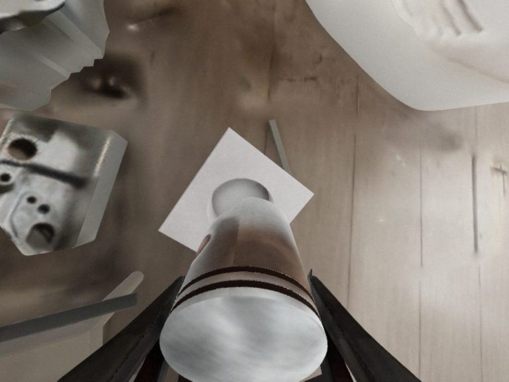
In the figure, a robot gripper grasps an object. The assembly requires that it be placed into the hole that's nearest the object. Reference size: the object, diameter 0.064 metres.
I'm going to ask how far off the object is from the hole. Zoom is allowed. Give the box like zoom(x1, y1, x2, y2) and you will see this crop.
zoom(110, 92, 400, 382)
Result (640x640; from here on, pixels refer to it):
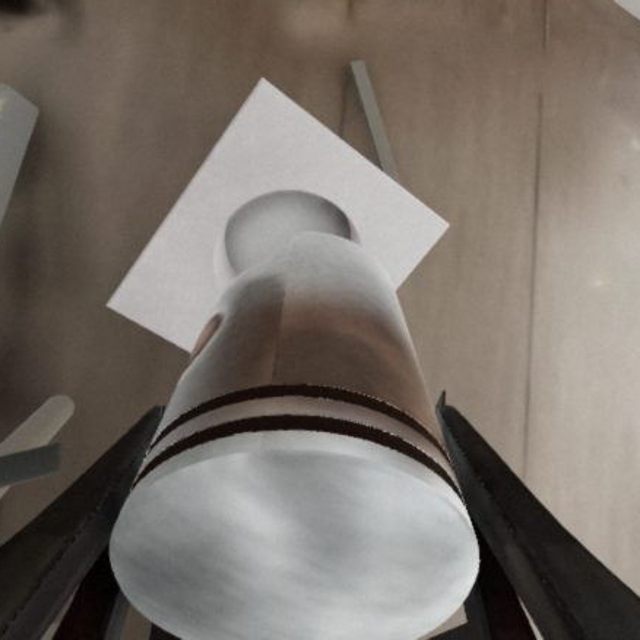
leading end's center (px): (308, 311)
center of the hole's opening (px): (289, 263)
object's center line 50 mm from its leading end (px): (301, 442)
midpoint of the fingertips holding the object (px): (303, 422)
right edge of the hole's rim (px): (363, 257)
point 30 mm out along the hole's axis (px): (290, 293)
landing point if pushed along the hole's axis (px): (303, 271)
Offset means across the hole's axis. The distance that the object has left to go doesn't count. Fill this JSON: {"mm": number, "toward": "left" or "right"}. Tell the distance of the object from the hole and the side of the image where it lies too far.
{"mm": 5.9, "toward": "right"}
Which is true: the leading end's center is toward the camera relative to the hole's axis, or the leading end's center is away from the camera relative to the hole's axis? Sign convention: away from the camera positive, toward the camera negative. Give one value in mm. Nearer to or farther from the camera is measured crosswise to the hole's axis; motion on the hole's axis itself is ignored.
4.5
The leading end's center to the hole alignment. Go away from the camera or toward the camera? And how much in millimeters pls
toward, 4.5 mm
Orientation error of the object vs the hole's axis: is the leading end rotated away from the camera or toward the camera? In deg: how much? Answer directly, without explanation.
toward, 8°
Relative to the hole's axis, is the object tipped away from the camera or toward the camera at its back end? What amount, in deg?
away, 8°
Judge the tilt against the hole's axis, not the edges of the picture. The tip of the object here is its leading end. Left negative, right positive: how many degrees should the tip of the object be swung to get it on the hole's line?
-6°
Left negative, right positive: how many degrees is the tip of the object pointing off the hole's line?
6°
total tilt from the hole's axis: 10°
